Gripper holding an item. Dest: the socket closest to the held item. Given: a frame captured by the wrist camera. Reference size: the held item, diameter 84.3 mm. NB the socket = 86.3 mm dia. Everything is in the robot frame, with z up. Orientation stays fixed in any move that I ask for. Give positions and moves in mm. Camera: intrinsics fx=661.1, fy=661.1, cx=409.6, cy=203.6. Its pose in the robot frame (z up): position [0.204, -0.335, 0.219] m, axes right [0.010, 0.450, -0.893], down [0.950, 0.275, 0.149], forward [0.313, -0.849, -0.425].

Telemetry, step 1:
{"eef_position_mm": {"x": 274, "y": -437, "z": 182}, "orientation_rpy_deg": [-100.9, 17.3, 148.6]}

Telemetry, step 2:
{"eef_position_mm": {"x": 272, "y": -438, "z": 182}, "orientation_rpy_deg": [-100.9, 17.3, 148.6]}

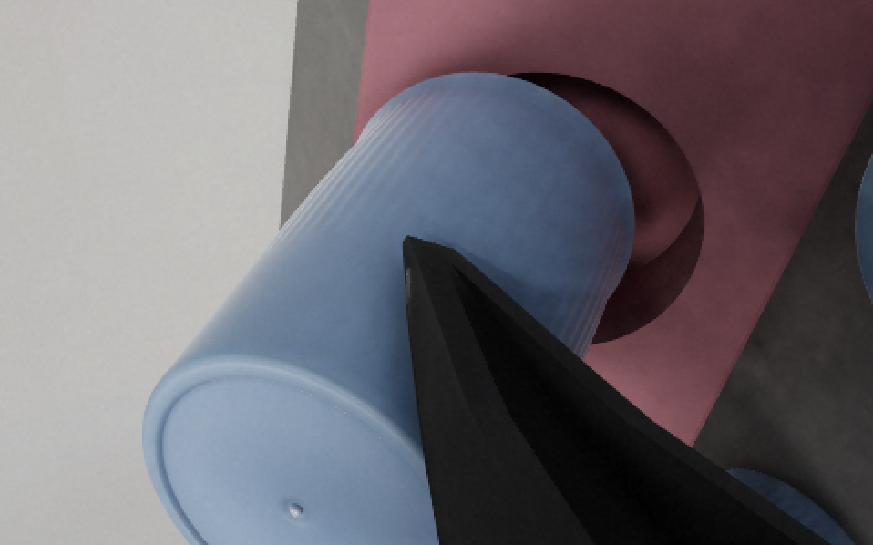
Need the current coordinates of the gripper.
{"x": 272, "y": -438, "z": 182}
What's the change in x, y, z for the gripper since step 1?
{"x": -2, "y": -1, "z": 0}
